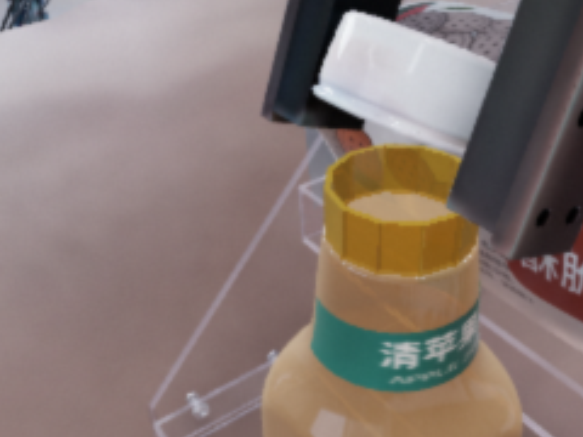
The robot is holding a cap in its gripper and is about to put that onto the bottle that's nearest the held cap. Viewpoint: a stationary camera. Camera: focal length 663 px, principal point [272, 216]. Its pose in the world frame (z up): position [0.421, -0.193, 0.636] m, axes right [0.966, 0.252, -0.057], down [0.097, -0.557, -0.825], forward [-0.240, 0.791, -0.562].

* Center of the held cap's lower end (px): [402, 127]
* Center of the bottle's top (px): [402, 180]
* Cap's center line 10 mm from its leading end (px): [422, 80]
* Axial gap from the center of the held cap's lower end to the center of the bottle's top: 12.3 mm
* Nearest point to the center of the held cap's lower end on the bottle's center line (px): [405, 128]
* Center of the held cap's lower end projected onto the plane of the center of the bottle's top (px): [398, 179]
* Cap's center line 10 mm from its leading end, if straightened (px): [404, 80]

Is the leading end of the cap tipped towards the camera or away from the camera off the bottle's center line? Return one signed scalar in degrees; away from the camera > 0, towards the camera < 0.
-22.7

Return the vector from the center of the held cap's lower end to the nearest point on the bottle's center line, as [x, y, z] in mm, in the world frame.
[0.7, -0.3, 0.0]

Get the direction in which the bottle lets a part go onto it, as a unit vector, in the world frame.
[0.00, 0.00, -1.00]

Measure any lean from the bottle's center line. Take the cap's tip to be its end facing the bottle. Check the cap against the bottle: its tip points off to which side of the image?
Left

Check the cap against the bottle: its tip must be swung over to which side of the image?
Right
